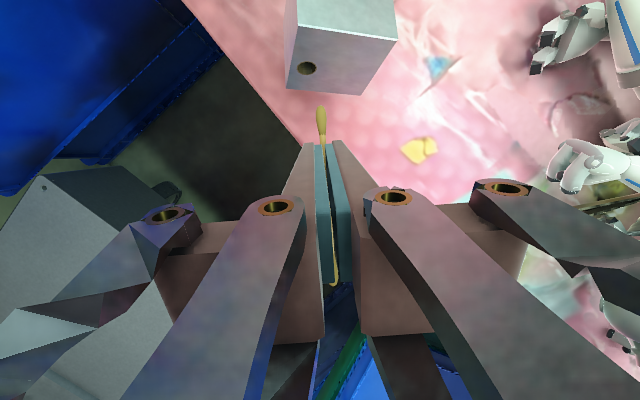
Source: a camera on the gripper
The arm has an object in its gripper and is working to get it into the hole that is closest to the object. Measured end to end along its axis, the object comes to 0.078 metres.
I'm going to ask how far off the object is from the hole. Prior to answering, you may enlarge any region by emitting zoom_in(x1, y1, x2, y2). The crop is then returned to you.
zoom_in(220, 0, 390, 170)
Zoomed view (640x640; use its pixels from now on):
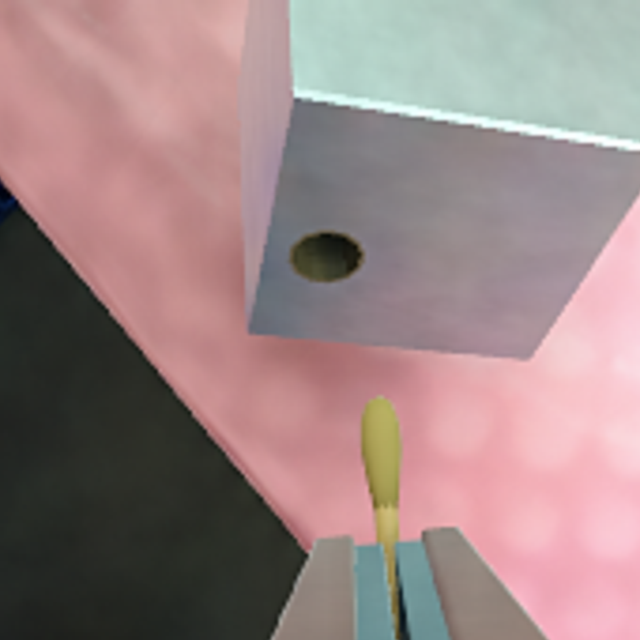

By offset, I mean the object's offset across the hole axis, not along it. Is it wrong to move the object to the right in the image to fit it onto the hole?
Yes

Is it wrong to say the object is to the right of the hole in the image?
No

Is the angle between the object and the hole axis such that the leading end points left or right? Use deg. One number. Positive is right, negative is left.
-1

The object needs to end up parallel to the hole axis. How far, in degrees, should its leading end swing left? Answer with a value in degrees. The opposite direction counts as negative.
-1

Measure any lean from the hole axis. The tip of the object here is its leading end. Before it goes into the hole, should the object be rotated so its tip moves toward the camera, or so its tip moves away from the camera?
It should be rotated so its tip moves away from the camera.

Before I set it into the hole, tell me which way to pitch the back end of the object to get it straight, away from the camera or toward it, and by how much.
Toward the camera by 7°

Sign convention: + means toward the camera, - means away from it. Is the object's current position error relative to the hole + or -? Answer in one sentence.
The error is +.

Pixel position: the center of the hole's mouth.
(326, 257)

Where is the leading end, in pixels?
(377, 398)

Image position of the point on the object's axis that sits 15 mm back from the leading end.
(386, 524)

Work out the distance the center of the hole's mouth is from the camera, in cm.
13.8 cm

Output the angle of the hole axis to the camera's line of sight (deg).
52 degrees

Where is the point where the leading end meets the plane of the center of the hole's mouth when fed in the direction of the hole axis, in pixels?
(367, 238)
